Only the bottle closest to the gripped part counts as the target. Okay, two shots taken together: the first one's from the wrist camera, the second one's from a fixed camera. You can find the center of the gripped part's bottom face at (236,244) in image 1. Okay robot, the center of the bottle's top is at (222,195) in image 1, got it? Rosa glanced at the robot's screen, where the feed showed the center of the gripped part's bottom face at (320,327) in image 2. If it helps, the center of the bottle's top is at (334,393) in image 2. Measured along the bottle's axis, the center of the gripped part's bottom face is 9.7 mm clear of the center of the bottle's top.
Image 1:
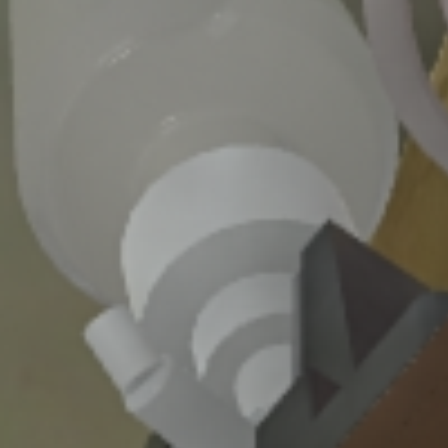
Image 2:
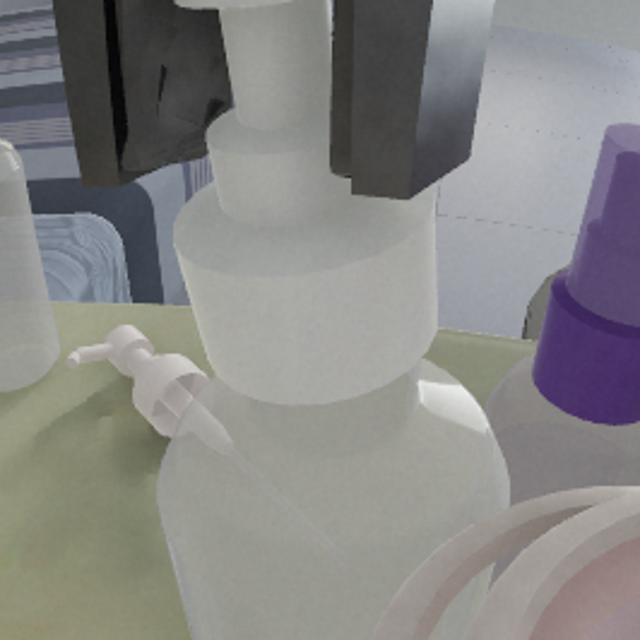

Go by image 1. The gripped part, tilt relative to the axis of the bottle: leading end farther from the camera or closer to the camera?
closer
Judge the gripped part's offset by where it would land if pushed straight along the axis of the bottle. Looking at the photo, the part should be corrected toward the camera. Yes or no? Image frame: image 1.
Yes
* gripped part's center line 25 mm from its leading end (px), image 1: (274,374)
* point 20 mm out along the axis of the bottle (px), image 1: (244,268)
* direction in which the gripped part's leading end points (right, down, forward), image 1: [-0.20, -0.43, 0.88]
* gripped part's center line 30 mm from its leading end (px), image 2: (290,58)
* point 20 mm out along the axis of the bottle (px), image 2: (339,239)
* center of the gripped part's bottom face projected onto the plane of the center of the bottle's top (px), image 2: (320,397)
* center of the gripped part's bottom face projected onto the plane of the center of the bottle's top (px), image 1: (226,210)
